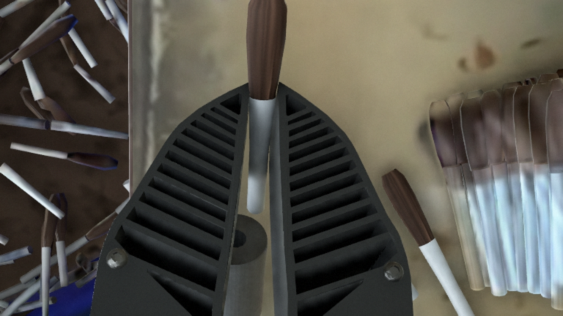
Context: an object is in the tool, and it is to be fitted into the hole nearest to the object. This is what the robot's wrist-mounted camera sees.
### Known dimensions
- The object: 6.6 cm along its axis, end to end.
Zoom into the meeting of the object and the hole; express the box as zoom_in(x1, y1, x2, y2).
zoom_in(190, 90, 370, 270)
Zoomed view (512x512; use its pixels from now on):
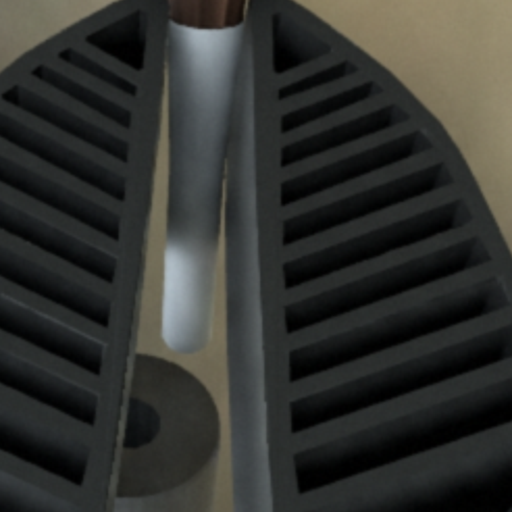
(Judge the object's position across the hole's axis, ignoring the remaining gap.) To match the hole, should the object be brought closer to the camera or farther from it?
Closer
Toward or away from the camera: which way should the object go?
Toward the camera
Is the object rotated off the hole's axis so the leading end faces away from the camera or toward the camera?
away
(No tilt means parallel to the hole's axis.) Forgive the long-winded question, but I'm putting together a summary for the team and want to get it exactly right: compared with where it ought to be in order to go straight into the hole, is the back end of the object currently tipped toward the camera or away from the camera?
Toward
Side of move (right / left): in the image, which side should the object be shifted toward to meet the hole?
Left
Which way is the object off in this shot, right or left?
It's off to the right.
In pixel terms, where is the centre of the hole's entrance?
(128, 422)
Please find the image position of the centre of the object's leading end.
(186, 334)
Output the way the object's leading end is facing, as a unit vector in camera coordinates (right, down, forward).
[-0.06, 0.66, 0.75]
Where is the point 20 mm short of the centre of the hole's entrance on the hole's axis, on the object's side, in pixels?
(132, 270)
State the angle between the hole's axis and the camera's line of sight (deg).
38.1
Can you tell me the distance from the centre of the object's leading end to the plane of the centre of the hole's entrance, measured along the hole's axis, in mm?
2.6
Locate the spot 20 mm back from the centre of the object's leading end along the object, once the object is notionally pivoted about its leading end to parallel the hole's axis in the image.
(196, 178)
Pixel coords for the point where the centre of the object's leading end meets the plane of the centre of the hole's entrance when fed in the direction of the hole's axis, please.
(185, 353)
